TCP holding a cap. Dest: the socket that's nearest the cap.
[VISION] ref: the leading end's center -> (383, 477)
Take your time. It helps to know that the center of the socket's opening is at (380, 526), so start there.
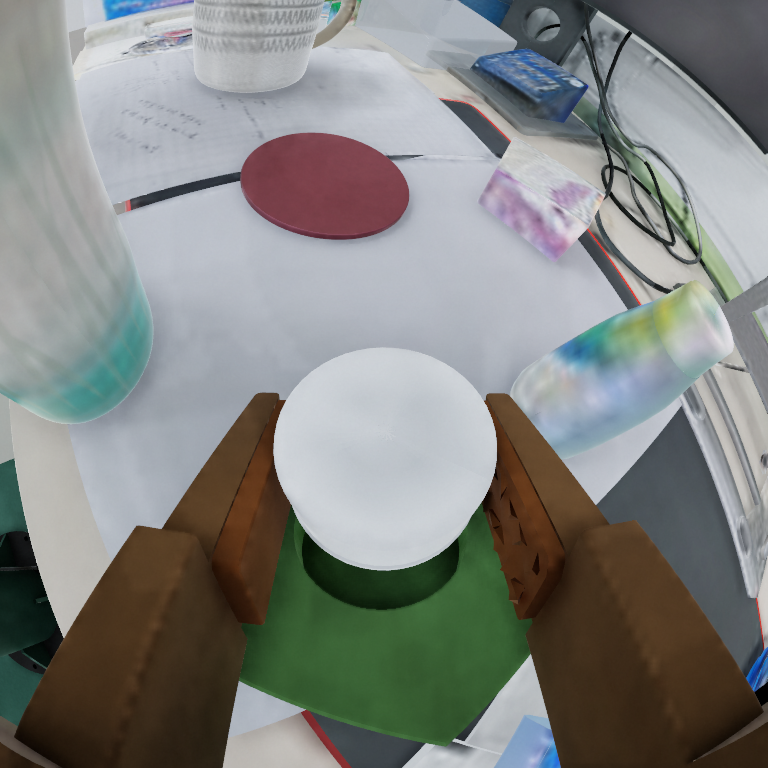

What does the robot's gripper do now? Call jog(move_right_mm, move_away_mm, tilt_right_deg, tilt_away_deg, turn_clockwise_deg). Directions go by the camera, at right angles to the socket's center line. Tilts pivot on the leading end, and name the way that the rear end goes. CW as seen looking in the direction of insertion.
jog(-0.5, -0.6, -1, 14, 0)
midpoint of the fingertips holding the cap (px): (382, 429)
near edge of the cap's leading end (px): (382, 571)
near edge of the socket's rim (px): (379, 609)
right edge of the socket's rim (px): (467, 524)
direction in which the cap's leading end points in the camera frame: [-0.02, 0.57, 0.82]
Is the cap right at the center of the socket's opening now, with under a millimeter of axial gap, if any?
no
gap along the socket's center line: 16.3 mm
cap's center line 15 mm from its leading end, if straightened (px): (384, 413)
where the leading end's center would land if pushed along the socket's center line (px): (383, 523)
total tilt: 14°
